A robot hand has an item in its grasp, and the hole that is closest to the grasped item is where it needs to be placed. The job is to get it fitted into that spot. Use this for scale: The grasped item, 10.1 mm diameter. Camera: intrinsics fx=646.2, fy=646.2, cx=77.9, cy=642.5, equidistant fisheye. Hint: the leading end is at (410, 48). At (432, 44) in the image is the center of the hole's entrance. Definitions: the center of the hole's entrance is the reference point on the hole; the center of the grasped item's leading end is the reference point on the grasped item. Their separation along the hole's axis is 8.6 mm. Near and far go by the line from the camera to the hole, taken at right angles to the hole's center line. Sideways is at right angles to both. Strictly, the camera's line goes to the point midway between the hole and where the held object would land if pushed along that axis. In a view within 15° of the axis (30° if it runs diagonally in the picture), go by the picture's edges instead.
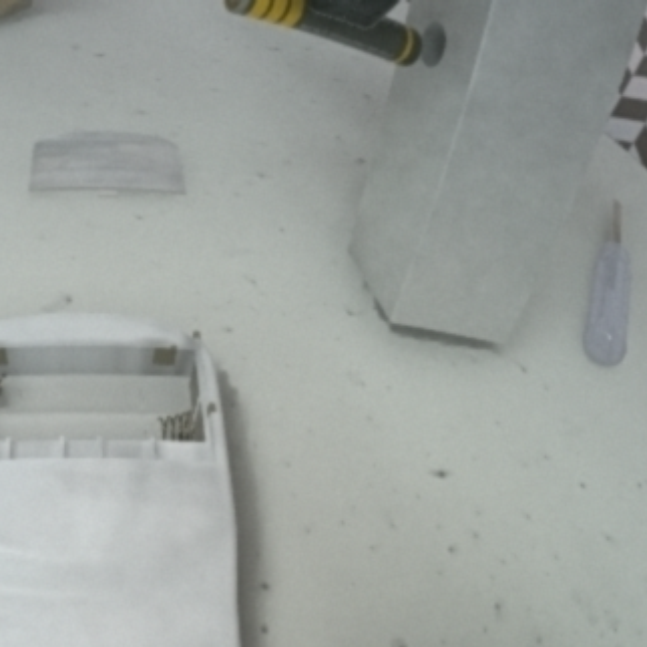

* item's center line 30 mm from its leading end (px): (293, 6)
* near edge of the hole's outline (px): (445, 48)
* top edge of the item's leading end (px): (416, 29)
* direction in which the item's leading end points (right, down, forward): [0.96, -0.15, 0.22]
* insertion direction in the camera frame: [1.00, -0.01, 0.00]
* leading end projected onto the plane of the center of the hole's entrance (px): (444, 58)
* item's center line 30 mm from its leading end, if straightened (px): (276, 18)
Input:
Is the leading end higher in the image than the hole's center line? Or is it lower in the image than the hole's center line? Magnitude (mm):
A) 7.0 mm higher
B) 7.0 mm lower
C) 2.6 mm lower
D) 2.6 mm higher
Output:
C
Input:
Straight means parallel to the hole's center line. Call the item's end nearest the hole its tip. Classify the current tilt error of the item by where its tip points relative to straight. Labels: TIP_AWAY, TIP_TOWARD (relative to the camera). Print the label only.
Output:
TIP_AWAY
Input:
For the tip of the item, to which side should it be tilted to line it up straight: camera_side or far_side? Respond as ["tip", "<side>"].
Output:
["tip", "camera_side"]
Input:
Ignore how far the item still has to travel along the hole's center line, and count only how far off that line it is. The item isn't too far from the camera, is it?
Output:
No, it isn't.
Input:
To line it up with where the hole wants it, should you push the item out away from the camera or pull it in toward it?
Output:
Push out
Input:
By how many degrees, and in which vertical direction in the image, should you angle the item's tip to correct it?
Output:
6.4° up
